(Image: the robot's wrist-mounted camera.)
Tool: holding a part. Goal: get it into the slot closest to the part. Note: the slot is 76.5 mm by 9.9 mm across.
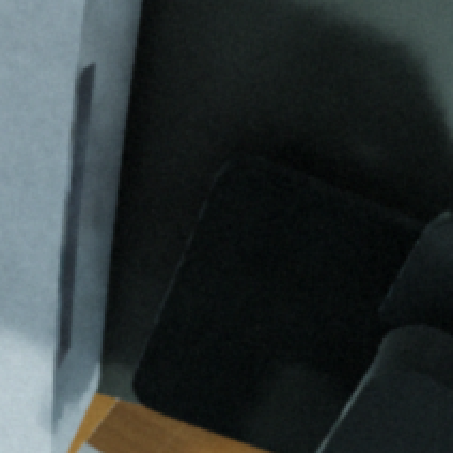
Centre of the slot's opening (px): (72, 227)
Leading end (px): (171, 282)
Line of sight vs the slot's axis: 75°
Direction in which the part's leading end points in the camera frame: [-0.92, -0.38, -0.07]
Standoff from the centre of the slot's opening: 23.5 mm
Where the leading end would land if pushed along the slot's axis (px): (80, 261)
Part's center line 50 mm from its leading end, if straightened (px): (372, 322)
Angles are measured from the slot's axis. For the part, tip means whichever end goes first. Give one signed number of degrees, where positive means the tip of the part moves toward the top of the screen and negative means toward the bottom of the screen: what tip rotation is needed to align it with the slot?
-9
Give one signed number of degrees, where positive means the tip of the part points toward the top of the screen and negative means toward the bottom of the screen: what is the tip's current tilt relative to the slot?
9
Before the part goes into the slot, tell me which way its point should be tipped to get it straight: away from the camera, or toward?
Away
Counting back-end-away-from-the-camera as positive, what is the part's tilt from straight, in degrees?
8 degrees
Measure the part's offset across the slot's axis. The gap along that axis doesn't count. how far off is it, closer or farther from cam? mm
farther, 14.2 mm
